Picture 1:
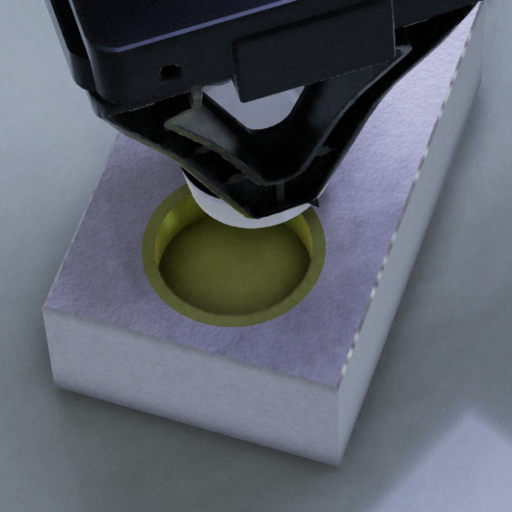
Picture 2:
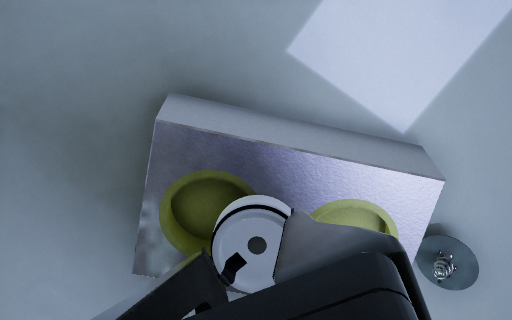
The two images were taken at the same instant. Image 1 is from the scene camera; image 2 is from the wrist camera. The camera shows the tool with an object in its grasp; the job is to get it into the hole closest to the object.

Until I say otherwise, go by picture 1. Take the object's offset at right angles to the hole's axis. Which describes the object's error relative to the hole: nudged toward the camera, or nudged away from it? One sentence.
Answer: It's nudged away from the camera.

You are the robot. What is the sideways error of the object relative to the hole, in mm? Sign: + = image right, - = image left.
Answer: +6 mm

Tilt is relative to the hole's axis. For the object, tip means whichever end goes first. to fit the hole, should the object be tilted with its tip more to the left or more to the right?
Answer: left
